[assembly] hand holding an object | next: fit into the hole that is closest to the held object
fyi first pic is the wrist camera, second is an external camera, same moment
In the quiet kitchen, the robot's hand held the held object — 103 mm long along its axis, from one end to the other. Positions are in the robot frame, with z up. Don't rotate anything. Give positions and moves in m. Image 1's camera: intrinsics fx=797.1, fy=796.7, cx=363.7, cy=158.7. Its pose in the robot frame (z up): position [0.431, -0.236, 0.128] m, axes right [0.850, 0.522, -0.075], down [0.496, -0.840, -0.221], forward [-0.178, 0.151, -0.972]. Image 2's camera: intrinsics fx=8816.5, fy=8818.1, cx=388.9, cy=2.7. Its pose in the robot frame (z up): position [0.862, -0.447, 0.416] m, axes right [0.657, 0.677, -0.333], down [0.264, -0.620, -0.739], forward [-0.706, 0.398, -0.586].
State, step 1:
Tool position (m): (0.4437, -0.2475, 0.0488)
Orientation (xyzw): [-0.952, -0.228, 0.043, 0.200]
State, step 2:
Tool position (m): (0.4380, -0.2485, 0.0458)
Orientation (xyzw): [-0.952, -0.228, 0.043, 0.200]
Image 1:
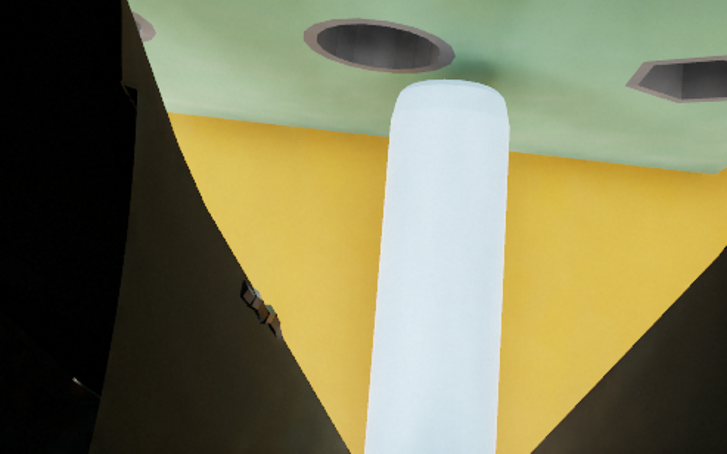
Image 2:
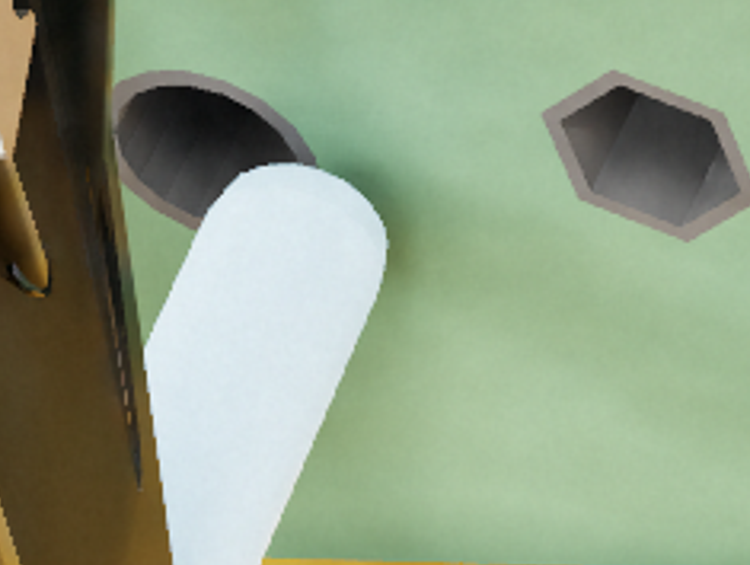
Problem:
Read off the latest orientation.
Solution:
[-0.952, -0.228, 0.043, 0.200]
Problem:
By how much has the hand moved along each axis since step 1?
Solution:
(-0.0057, -0.0010, -0.0030)
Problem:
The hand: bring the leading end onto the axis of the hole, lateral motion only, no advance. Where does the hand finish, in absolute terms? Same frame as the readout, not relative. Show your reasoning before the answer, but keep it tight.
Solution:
Now at (0.4380, -0.2485, 0.0458)
Move by (-0.0081, -0.0036, 0.0025)
x: 0.4380 - 0.0081 = 0.4299
y: -0.2485 - 0.0036 = -0.2521
z: 0.0458 + 0.0025 = 0.0483
Answer: (0.4299, -0.2521, 0.0483)
